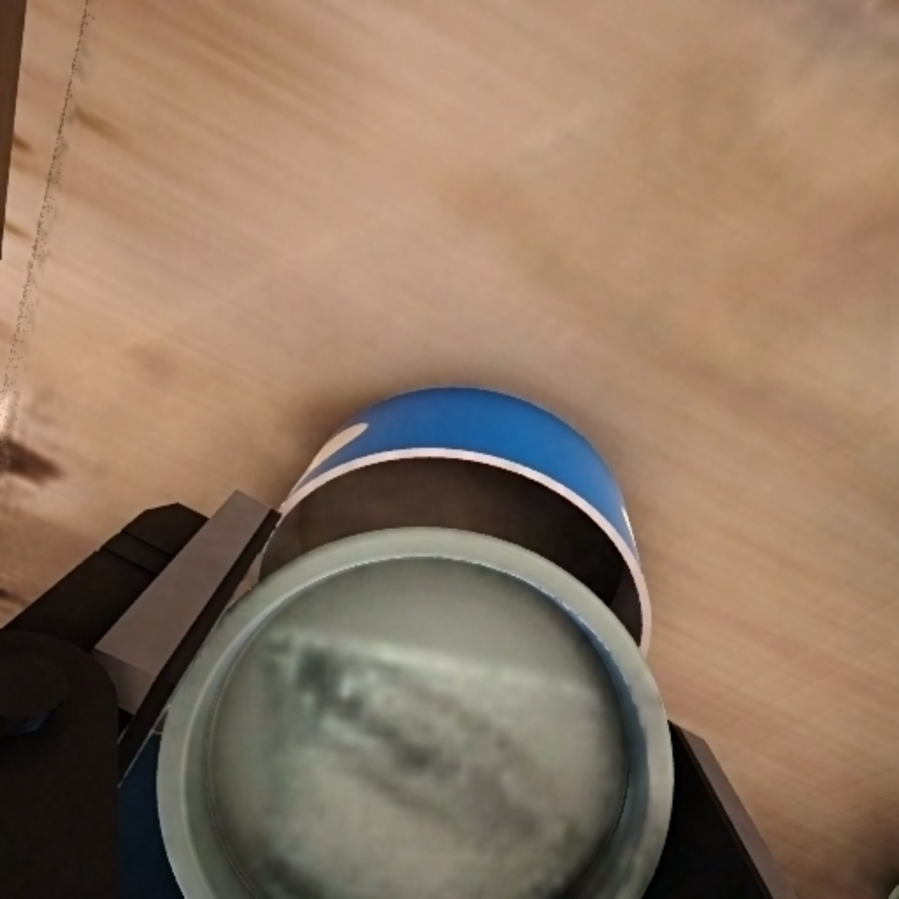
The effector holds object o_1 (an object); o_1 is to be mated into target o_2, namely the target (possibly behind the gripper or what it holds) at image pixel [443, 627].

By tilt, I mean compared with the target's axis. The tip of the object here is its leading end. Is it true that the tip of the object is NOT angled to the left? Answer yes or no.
no
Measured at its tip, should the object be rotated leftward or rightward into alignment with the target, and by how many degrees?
Rightward, 6°
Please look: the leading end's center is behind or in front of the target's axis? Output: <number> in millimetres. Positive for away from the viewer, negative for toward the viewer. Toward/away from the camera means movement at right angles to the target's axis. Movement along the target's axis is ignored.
9.6
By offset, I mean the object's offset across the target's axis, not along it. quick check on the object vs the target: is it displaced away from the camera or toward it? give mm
away from the camera, 9.6 mm
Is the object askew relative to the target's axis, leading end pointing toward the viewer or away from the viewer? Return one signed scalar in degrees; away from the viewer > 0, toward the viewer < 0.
25
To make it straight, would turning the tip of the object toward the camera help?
Yes
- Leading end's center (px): [419, 751]
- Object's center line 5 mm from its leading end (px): [419, 772]
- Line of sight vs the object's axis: 30°
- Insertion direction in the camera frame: [0.12, -0.44, 0.89]
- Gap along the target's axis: 14.6 mm
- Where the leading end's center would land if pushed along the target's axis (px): [434, 670]
